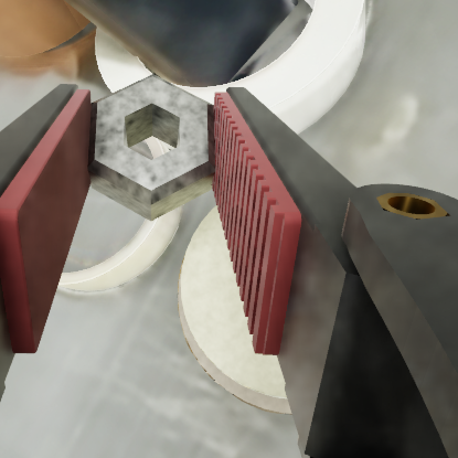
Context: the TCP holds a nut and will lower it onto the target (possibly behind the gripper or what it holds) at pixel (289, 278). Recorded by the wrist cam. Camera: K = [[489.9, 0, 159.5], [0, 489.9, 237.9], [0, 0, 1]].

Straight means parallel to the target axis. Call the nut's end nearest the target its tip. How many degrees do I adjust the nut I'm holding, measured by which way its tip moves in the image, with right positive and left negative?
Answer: 20°

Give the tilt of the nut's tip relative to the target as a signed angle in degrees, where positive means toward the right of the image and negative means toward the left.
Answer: -20°

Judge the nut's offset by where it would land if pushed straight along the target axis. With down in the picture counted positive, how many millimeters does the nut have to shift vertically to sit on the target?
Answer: 25.7 mm

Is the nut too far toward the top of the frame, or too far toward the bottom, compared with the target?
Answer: Too far toward the top

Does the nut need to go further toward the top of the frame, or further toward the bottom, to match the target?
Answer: Further toward the bottom

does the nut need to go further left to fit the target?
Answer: no

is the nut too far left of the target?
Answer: yes
